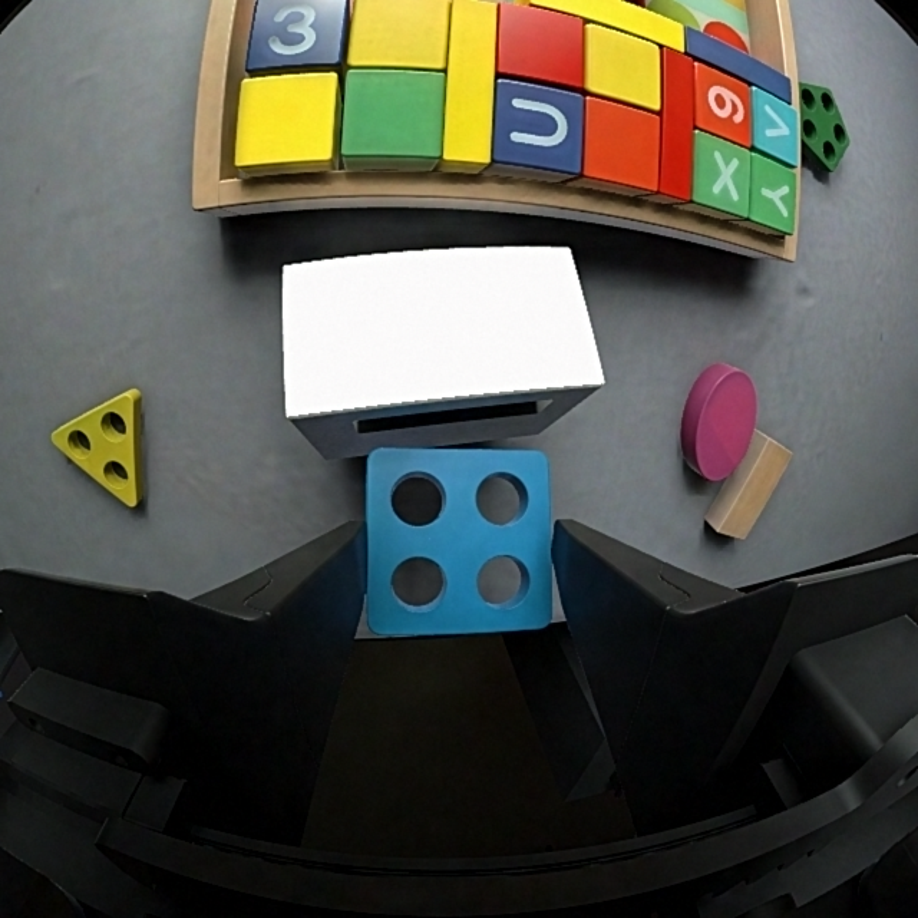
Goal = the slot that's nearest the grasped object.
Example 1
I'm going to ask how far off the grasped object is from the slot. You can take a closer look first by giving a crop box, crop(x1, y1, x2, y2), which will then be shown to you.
crop(220, 340, 610, 730)
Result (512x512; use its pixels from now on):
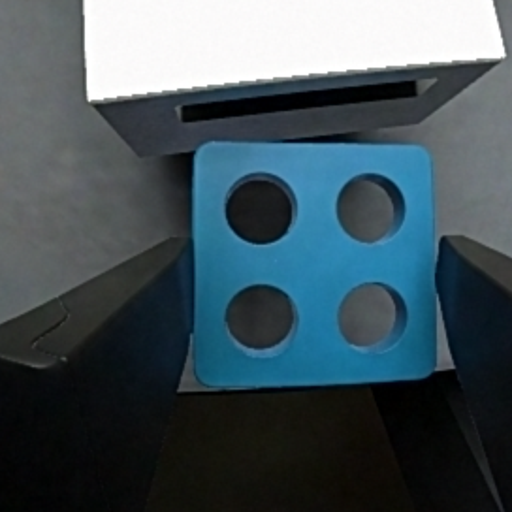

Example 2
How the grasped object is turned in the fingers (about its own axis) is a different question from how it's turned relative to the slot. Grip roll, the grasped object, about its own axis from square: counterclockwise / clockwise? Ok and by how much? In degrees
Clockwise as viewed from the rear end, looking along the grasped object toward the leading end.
6° clockwise

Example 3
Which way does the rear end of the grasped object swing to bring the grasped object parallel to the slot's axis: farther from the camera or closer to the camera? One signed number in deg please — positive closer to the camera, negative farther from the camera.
-2

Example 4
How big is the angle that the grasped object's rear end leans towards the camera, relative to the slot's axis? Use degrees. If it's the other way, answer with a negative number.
2

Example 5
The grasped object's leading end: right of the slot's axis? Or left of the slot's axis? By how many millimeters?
0.2 mm left

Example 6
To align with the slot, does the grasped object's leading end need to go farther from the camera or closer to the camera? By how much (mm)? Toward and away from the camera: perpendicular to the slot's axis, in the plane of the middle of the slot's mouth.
0.2 mm closer

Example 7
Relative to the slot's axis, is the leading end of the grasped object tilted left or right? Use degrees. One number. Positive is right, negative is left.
8

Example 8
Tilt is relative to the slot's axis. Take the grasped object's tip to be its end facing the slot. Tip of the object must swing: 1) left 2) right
1

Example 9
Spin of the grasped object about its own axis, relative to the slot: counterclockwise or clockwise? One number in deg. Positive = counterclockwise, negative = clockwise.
0

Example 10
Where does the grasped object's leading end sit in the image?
[313, 147]

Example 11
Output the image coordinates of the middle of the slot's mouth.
[307, 100]

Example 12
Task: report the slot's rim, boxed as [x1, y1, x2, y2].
[174, 77, 439, 123]

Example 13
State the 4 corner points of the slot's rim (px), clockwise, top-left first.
[174, 106], [439, 77], [418, 96], [181, 123]

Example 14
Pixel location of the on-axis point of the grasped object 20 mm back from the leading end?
[314, 253]

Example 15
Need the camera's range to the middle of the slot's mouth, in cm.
11.6 cm

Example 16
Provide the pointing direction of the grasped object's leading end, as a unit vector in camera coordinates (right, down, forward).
[-0.01, -0.98, 0.18]

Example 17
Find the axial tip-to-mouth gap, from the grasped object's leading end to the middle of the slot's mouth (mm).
9.1

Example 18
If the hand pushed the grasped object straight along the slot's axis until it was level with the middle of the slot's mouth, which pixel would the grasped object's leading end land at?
[306, 100]
